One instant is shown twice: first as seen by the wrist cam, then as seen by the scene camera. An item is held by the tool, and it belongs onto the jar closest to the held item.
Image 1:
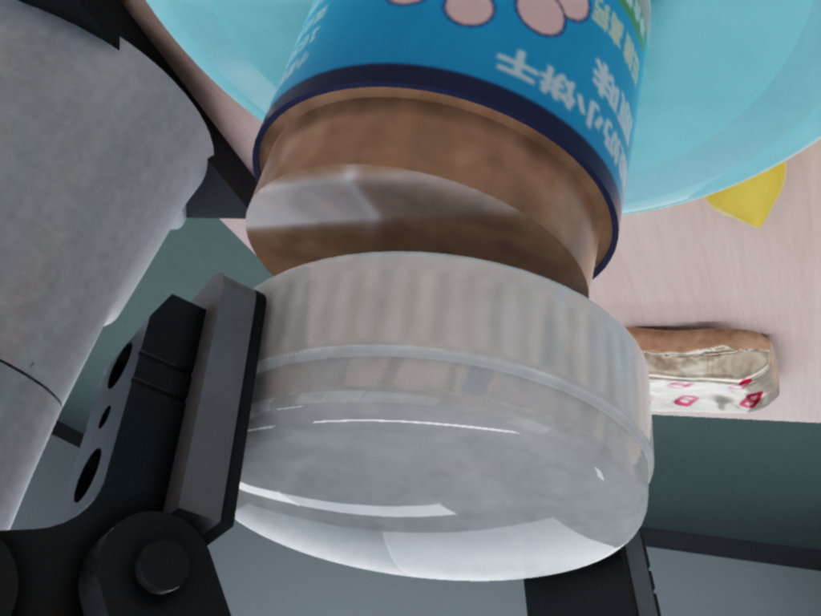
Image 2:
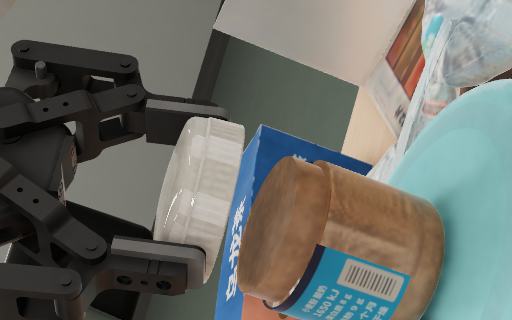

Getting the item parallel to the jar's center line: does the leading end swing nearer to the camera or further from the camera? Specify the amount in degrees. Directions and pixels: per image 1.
nearer, 8°

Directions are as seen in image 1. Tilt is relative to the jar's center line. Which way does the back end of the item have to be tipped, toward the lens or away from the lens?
Away from the lens

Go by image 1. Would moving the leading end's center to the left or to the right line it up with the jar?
left

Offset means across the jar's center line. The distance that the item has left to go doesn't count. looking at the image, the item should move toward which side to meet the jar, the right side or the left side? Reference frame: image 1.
the left side
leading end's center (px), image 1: [431, 379]
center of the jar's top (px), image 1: [412, 275]
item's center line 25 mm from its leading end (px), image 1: [414, 525]
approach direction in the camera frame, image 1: [0.24, -0.87, 0.43]
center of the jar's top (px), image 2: [266, 223]
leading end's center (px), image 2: [224, 204]
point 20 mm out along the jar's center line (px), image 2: [223, 209]
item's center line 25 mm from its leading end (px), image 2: [167, 190]
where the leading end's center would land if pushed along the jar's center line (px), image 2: [262, 218]
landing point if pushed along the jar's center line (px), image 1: [455, 284]
